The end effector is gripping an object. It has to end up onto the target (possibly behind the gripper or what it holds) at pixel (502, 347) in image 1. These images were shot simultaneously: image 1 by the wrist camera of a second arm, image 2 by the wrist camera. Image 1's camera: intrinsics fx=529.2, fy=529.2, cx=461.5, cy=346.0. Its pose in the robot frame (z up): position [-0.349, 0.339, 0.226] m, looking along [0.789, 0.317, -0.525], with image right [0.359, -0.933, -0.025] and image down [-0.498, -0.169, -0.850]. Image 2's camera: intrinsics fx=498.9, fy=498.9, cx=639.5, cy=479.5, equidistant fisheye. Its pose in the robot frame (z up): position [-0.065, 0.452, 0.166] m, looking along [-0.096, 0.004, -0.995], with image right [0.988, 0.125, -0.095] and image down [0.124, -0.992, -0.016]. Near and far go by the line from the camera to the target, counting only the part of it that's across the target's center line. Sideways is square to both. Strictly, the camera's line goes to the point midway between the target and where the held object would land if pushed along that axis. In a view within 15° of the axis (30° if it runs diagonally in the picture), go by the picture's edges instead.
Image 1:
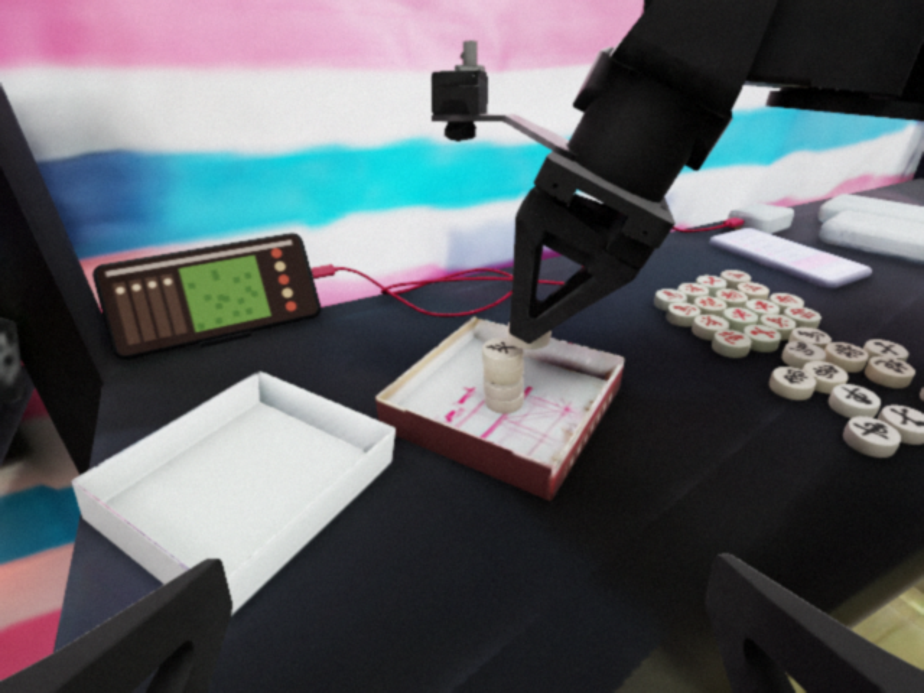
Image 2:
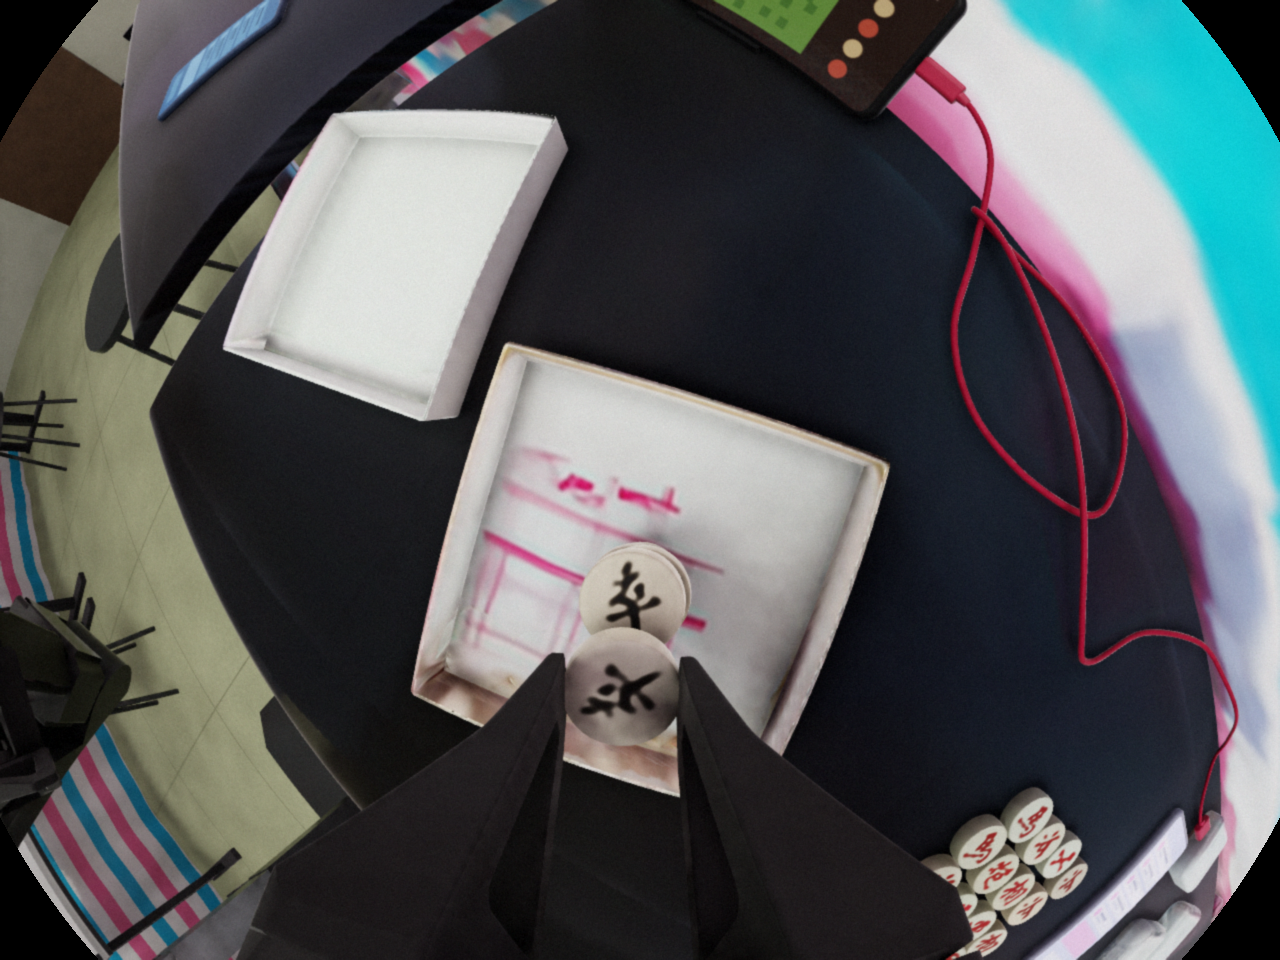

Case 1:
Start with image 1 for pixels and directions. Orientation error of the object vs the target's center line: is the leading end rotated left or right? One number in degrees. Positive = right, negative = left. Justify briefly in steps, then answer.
Leading end at [528, 340]
10 mm back along its center line: [529, 325]
If it were straight, that would be at [529, 326]
The difference has a component of 0.4 px right
At about 1.65 px/mm, that's 0.4 / 1.65 = 0.2 mm
Its tail end leans asin(0.2 / 10) = 1° that way, so its leading end points left
=> -1
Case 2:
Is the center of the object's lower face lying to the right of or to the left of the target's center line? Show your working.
Leading end at [528, 340], target at [502, 347]
Gap along the axis ≈ 7.9 mm
Pushed straight on, it lands at [527, 351]
Its miss has a component of 25.3 px right
Scale that way ≈ 1.59 px/mm
Offset = 25.3 / 1.59 = 15.9 mm
=> right
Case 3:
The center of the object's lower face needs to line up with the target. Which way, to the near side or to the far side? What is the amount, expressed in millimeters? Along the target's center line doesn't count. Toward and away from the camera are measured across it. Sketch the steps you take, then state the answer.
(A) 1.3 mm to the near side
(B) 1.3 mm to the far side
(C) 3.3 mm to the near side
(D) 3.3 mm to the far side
Image 1: leading end at [528, 340], target at [502, 347]
Image 2: leading end at [622, 678], target at [630, 605]
Let g be the gap along the axis, d the offset away from image 1's camera, and s the offset to the right in image 1
s ≈ 15.9 mm
In image 1 it looks 4.7 mm out along the axis: 0.85 g + 0.53 d - 0.01 s = 4.7
In image 2 it looks 6.0 mm across the axis (right is positive): 0.84 d + 0.55 s = 6.0
Solving: g = 7.8 mm, d = -3.3 mm
=> D
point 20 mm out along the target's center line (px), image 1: [503, 320]
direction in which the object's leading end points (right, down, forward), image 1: [-0.01, 0.90, 0.43]
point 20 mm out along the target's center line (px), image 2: [619, 627]
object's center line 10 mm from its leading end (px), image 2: [621, 695]
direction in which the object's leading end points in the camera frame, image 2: [-0.01, 0.00, 1.00]
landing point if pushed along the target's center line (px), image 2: [626, 667]
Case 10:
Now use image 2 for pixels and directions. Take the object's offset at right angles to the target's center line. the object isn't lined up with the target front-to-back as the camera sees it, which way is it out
back, away from the camera
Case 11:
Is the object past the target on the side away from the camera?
Yes
